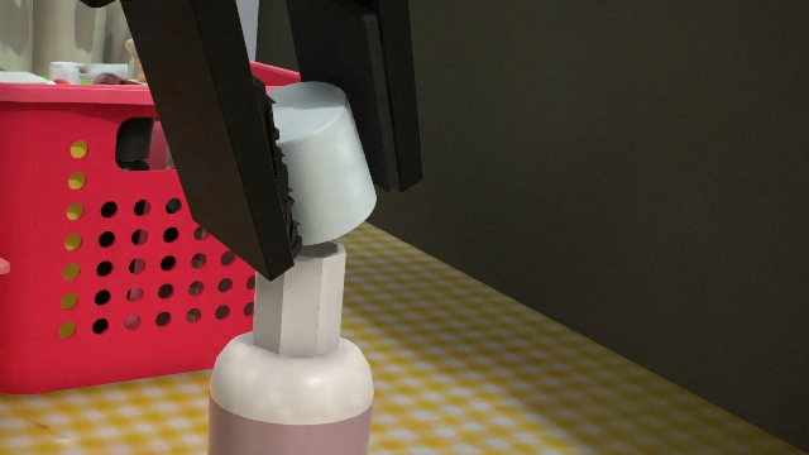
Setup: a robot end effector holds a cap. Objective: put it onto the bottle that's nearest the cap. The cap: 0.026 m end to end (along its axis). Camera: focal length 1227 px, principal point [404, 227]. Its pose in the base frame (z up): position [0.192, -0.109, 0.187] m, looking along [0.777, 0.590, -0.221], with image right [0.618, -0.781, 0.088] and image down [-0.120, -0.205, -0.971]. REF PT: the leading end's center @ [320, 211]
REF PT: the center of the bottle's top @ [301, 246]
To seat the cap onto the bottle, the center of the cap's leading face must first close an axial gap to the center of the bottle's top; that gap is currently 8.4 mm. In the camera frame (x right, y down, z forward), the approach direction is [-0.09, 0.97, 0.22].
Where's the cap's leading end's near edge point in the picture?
[325, 243]

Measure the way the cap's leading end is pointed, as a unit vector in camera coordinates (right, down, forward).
[0.23, 0.80, 0.55]

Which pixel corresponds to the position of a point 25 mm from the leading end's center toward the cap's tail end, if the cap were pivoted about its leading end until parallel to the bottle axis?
[328, 98]

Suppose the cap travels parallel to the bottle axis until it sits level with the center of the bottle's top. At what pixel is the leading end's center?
[317, 248]

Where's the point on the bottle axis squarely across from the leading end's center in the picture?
[304, 209]

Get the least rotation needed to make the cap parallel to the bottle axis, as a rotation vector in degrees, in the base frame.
[1, 28, 0]

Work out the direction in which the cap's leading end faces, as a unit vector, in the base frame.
[0.47, -0.02, -0.88]

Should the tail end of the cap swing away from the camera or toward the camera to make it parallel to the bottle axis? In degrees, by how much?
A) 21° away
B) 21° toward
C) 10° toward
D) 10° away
A

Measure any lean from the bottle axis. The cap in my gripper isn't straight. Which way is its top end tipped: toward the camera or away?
Toward the camera.

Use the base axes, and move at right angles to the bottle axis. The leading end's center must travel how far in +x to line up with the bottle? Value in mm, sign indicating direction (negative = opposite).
-1.5

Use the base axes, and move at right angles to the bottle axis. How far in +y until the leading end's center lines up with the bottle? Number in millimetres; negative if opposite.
3.4

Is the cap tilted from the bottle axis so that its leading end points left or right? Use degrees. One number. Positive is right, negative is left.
19

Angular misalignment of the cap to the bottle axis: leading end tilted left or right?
Right

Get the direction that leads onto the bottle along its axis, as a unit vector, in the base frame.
[0.00, 0.00, -1.00]
